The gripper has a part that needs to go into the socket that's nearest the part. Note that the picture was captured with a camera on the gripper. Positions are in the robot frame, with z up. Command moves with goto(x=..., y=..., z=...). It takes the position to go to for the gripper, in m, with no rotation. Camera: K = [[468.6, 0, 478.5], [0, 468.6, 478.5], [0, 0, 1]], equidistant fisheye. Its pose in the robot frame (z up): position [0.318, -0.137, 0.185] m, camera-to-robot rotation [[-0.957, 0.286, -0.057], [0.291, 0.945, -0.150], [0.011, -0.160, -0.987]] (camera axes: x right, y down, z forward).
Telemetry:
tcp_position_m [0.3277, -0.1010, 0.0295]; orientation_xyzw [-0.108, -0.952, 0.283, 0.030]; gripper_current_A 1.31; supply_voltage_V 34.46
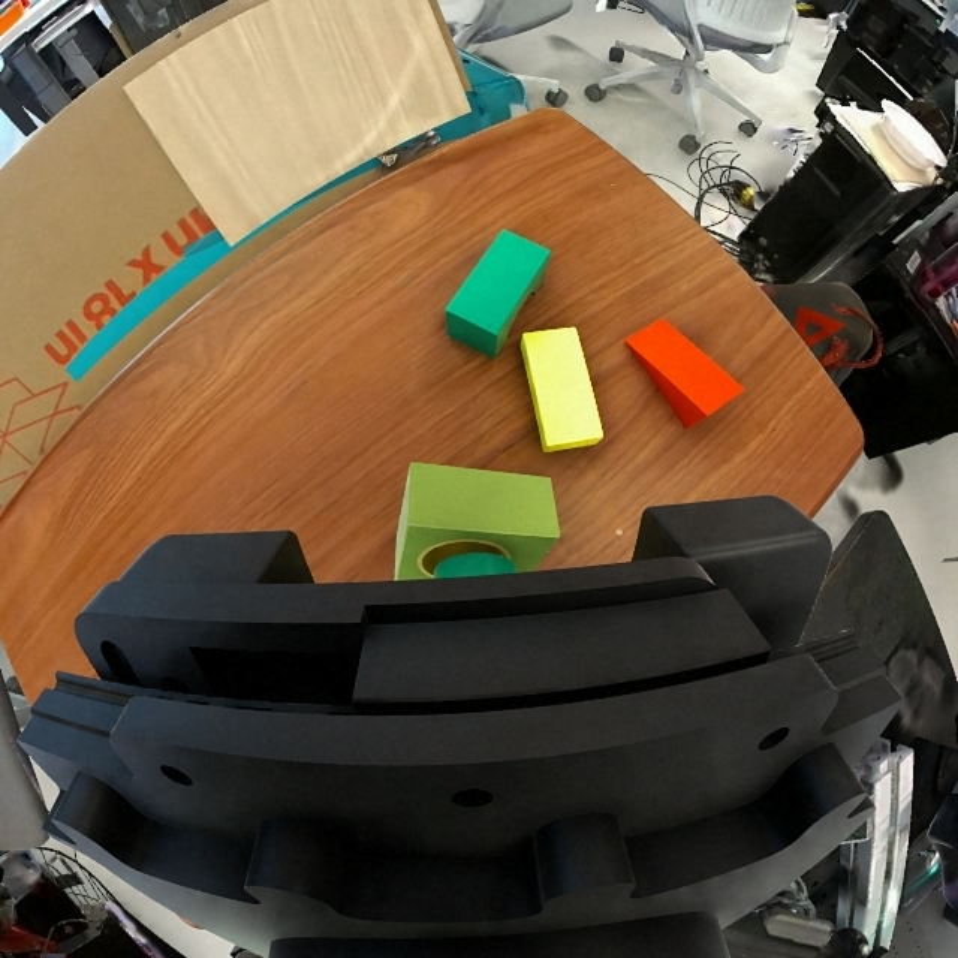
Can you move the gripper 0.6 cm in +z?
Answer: goto(x=0.3277, y=-0.1010, z=0.0355)
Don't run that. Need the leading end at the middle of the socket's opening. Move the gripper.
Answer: goto(x=0.3307, y=-0.1046, z=0.0283)
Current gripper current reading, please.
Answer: 1.31 A
